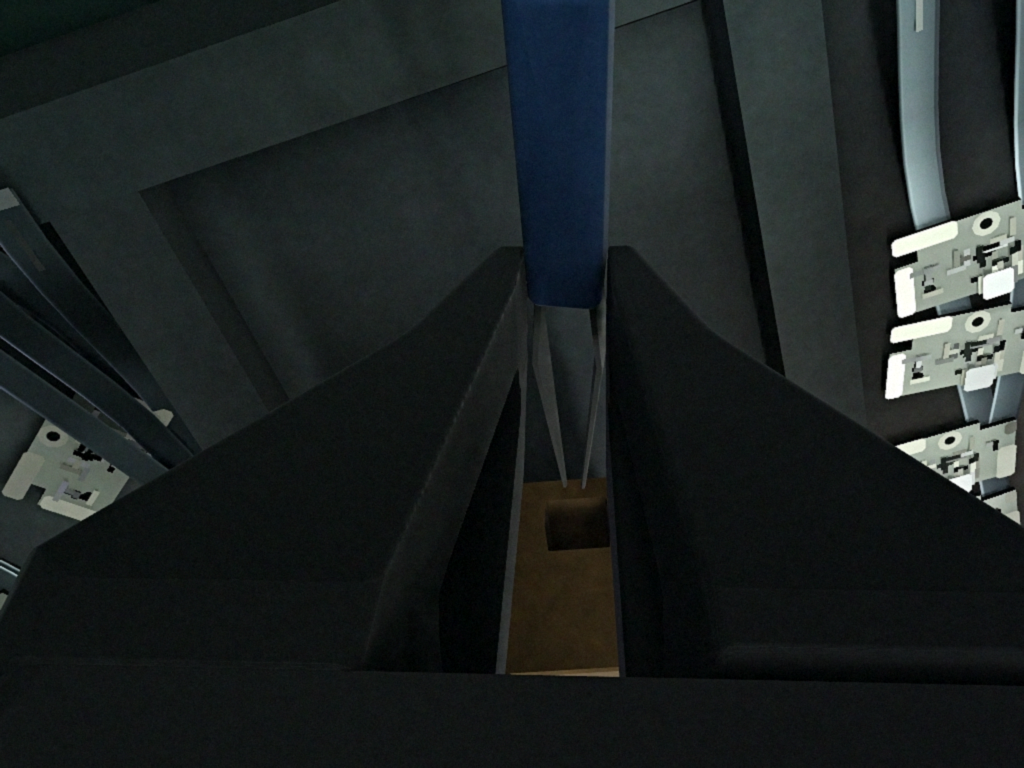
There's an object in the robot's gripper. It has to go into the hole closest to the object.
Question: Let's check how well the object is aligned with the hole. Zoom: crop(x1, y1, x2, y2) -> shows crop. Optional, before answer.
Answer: crop(470, 370, 660, 560)
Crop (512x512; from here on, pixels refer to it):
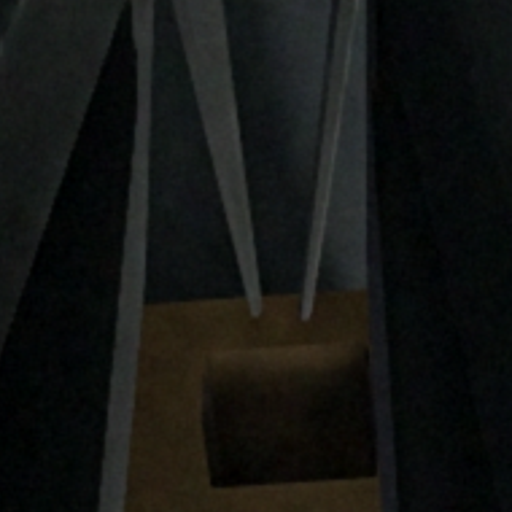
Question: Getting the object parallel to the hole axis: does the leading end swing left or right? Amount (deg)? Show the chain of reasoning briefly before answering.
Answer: Leading end at [280, 311]
30 mm back along its center line: [275, 101]
If it were straight, that would be at [260, 82]
The difference has a component of 13.4 px right
At about 18.99 px/mm, that's 13.4 / 18.99 = 0.7 mm
Its tail end leans asin(0.7 / 30) = 1° that way, so its leading end points left
Answer: right, 1°
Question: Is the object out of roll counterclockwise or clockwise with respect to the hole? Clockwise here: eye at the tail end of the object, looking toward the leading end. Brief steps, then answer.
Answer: Across its leading end, its midline runs from [248, 308] to [312, 314]
Matched to the hole, that would run from [248, 313] to [312, 309]
So it's rolled about 9° clockwise
Answer: clockwise
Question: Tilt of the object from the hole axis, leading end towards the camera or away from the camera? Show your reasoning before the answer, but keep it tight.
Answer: Leading end at [280, 311]
30 mm back along its center line: [275, 101]
If it were straight, that would be at [260, 82]
The difference has a component of 20.6 px towards the camera
At about 16.75 px/mm, that's 20.6 / 16.75 = 1.2 mm
Its tail end leans asin(1.2 / 30) = 2° that way, so its leading end points away from the camera
Answer: away
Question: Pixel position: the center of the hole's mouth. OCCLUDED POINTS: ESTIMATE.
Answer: [289, 413]
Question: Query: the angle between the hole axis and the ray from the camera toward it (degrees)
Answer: 22°
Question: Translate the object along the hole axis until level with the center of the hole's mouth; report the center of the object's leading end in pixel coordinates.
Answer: [289, 414]
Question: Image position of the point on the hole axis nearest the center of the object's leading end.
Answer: [280, 310]
